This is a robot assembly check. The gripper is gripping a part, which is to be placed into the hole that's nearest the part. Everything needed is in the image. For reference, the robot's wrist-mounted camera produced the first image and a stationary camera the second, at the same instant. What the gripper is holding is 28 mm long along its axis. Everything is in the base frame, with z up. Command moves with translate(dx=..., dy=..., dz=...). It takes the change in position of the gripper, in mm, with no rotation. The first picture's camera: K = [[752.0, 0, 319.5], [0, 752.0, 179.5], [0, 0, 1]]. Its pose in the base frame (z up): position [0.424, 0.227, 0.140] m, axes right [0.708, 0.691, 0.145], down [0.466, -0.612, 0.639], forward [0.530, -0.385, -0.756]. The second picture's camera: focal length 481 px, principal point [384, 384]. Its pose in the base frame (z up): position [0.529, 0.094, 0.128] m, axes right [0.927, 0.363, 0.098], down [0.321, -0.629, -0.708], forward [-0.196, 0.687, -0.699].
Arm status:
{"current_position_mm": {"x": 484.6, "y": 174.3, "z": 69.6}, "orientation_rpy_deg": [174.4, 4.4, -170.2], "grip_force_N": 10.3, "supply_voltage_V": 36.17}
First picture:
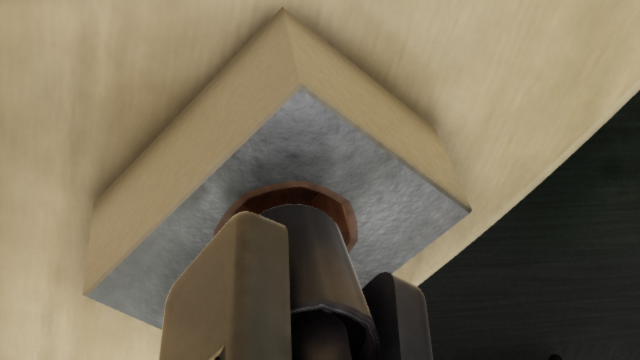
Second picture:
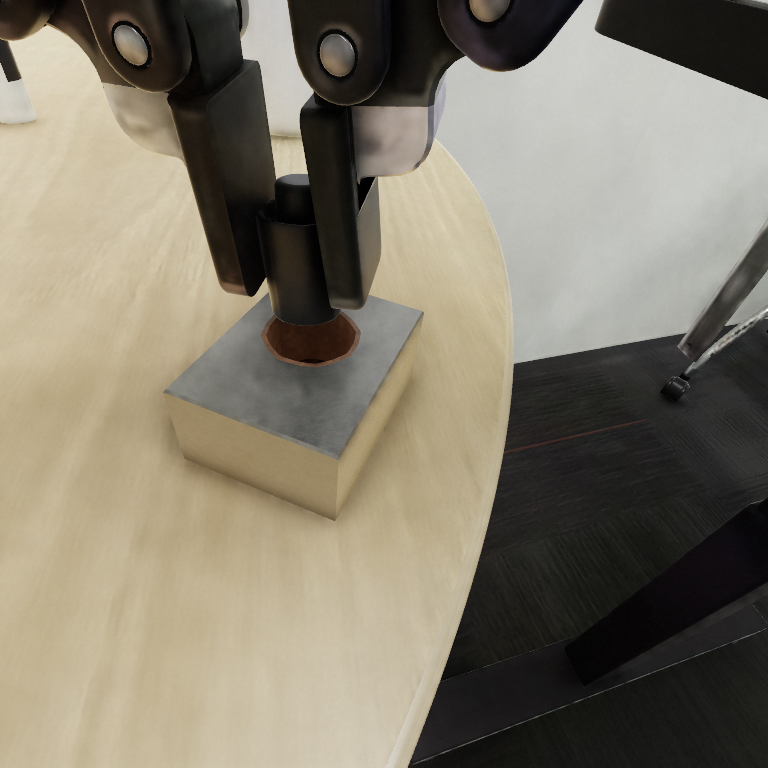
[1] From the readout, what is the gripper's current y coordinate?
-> 174.3 mm

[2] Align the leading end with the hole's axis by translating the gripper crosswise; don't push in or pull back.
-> translate(dx=2.2, dy=-2.1, dz=0.0)

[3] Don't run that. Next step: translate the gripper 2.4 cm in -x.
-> translate(dx=-24.0, dy=0.0, dz=0.0)
